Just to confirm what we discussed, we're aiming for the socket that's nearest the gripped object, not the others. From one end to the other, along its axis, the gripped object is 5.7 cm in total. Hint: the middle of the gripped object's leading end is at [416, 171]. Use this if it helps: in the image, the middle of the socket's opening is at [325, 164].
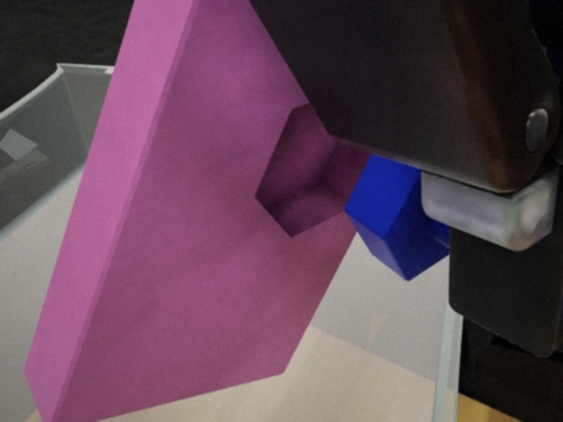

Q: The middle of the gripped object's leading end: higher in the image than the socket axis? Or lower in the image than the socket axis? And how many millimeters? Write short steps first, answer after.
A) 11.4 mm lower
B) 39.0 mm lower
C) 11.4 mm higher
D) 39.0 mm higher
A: Leading end at [416, 171], socket at [325, 164]
Gap along the axis ≈ 28.1 mm
Pushed straight in, it lands at [340, 127]
Its miss has a component of 39.8 px up in the image
Scale that way ≈ 3.48 px/mm
Offset = 39.8 / 3.48 = 11.4 mm
Final answer: C
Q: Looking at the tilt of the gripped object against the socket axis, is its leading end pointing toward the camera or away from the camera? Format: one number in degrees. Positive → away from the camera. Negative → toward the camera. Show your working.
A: If it were straight, the gripped object would be seen about 61° from end-on
It's seen about 61° from end-on
Its back end leans 61 - 61 = 0°
Final answer: 0
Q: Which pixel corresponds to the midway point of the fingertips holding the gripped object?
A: [547, 289]
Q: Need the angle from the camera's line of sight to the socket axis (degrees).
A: 52°
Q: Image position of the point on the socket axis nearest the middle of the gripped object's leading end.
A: [396, 212]
